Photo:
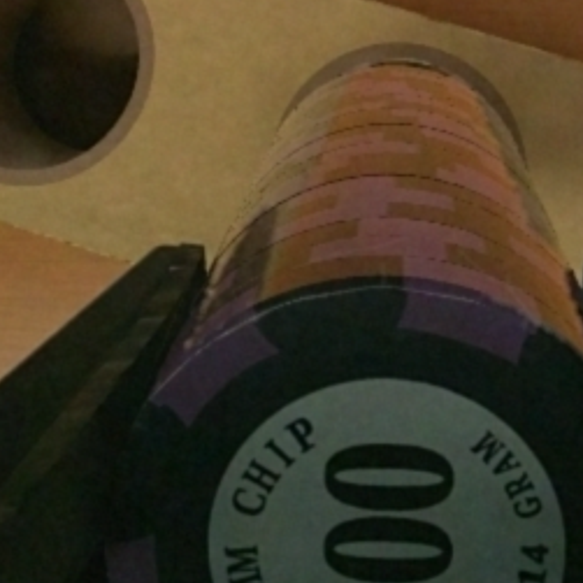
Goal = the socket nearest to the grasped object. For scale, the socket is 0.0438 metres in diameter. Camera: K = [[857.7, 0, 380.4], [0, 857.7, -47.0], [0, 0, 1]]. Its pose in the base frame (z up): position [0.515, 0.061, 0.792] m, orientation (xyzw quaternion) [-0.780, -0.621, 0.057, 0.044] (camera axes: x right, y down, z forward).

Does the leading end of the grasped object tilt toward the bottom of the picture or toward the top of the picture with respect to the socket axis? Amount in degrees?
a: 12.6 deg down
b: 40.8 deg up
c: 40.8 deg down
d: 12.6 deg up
d
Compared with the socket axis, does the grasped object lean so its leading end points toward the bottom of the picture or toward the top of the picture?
up
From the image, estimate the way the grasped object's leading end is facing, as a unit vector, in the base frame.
[-0.22, 0.04, -0.98]
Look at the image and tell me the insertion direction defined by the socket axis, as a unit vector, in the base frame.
[0.00, 0.00, -1.00]
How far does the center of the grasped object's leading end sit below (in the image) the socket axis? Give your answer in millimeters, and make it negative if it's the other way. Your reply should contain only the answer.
-0.6
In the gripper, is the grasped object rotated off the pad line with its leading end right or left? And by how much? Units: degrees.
right, 0.1 deg
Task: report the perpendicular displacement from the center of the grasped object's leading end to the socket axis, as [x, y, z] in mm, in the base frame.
[0.6, -0.1, 0.0]
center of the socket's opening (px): (397, 171)
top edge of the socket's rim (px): (397, 57)
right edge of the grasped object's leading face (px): (527, 196)
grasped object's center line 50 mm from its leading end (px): (389, 392)
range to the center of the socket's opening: 17.2 cm
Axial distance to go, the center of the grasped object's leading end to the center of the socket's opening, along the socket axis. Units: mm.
Unclear when looking along the axis: roughly 25 to 43 mm. A look from the side would settle it.
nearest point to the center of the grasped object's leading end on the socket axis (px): (393, 200)
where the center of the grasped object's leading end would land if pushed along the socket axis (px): (397, 168)
